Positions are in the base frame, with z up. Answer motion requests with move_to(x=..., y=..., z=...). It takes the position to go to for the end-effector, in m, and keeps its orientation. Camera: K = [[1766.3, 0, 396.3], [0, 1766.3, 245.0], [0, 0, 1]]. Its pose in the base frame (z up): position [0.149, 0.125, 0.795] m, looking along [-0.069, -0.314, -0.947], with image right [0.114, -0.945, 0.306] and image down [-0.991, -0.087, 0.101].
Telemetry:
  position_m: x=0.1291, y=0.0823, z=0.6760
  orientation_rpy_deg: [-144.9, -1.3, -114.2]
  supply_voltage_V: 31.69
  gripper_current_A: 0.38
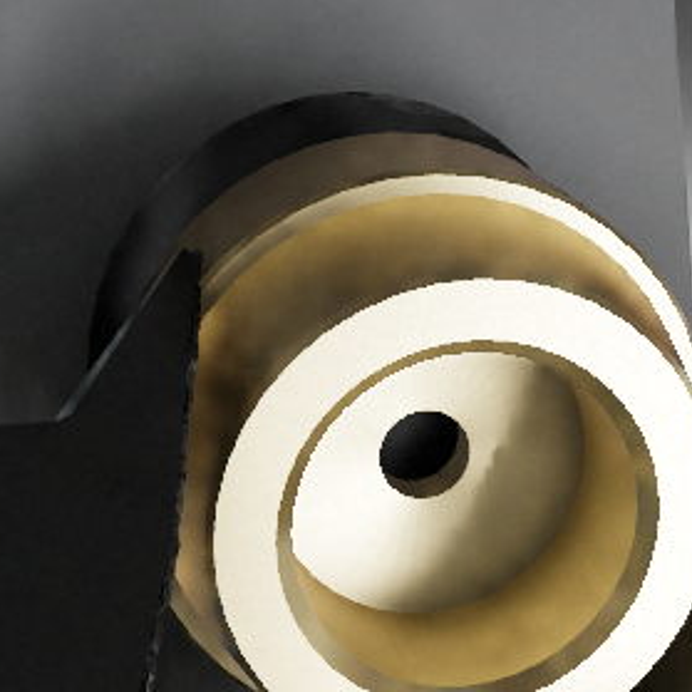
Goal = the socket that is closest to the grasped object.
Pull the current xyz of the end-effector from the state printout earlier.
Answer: x=0.1291, y=0.0823, z=0.6760
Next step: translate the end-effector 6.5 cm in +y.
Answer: move_to(x=0.1291, y=0.1473, z=0.6760)
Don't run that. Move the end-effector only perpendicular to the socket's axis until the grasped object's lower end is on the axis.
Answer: move_to(x=0.1309, y=0.0835, z=0.6760)
